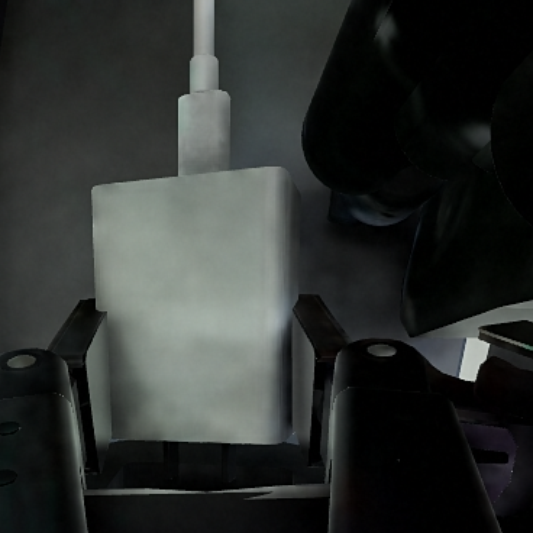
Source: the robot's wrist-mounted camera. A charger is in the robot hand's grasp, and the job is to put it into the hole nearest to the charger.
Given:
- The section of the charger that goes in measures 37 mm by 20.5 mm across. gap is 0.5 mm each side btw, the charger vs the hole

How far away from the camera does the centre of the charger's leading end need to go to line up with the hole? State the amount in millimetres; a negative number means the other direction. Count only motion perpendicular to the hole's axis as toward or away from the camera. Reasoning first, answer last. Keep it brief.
Leading end at [199, 479], hole at [201, 483]
Gap along the axis ≈ 1.0 mm
Pushed straight in, it lands at [200, 483]
Its miss has a component of 0.3 px towards the camera
Scale that way ≈ 1.9 px/mm
Offset = 0.3 / 1.9 = 0.2 mm
=> +0.2

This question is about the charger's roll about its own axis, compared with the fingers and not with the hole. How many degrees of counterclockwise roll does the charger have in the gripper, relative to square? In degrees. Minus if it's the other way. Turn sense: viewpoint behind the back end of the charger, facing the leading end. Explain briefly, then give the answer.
Across its leading end, its midline runs from [168, 477] to [232, 480]
Square in the fingers, that would run from [166, 479] to [233, 478]
So it's rolled about 18° clockwise
=> -18

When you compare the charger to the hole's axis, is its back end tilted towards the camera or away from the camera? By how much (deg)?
12° away

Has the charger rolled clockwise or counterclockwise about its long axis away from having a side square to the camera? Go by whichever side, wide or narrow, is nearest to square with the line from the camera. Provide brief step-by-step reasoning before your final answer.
Across its leading end, its midline runs from [168, 477] to [232, 480]
Square to the camera, that would run from [166, 479] to [233, 478]
So it's rolled about 18° clockwise
=> Clockwise

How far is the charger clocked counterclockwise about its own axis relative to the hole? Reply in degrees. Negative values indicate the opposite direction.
-10

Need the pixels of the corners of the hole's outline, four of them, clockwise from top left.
[126, 460], [293, 468], [293, 510], [97, 500]

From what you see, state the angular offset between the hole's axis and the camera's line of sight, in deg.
67

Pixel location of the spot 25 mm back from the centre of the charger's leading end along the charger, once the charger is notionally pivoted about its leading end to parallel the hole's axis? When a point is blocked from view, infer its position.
[198, 359]

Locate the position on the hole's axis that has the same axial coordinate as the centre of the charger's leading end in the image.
[201, 478]
